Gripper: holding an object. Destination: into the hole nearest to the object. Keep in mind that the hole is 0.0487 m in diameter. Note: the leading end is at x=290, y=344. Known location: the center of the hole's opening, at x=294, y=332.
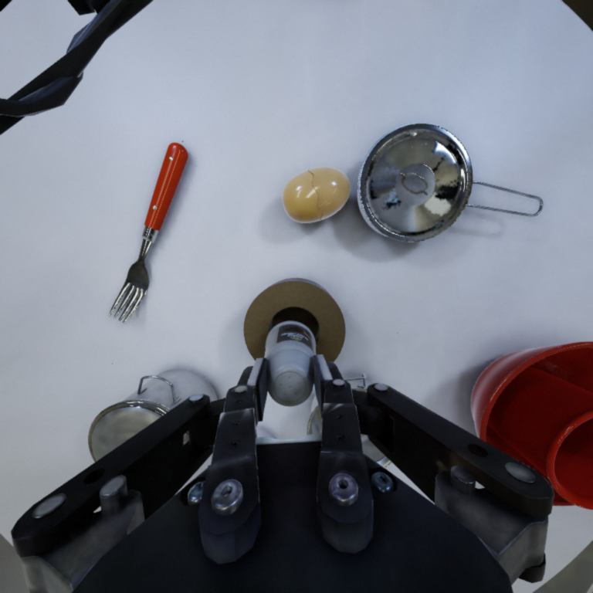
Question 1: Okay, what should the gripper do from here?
Tilt the object's back end 3 degrees to the left, pivoting on its leading end. Move the object 1.3 mm to the right and 8.9 mm toward the viewer. Then slide it straight in.
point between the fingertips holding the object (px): x=290, y=369
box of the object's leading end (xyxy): [265, 320, 315, 367]
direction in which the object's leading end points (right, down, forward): [-0.02, -0.14, 0.99]
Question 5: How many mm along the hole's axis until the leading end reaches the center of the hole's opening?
Unclear from this far: probably 0 to 18 mm. A closer look would settle it.
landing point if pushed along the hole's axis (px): x=291, y=340
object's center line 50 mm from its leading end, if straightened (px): x=286, y=371
